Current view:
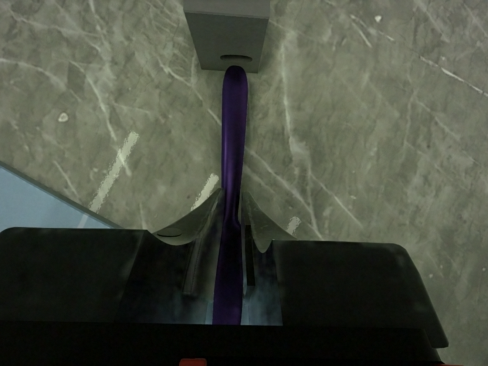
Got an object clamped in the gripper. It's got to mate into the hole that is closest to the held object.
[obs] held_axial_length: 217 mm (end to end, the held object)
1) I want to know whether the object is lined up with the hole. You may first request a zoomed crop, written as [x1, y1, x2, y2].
[160, 20, 290, 150]
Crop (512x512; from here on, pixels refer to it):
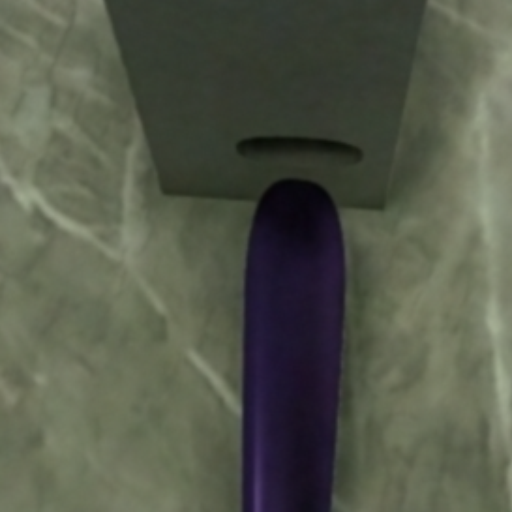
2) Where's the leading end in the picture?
(297, 181)
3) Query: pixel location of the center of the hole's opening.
(299, 152)
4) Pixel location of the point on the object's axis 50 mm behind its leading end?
(285, 471)
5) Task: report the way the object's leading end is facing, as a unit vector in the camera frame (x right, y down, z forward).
[0.04, -1.00, 0.03]
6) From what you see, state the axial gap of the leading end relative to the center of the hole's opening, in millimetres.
7.5 mm
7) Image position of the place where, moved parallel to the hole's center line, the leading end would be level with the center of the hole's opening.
(300, 137)
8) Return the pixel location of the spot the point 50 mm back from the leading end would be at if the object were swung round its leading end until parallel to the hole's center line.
(282, 473)
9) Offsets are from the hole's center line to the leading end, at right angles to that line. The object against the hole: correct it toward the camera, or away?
away
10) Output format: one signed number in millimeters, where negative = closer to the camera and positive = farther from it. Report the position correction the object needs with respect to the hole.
4.5
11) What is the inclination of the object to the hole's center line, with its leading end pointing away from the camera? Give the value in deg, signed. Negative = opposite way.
+2
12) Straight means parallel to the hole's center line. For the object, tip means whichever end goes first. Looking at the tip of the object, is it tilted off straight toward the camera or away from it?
Away
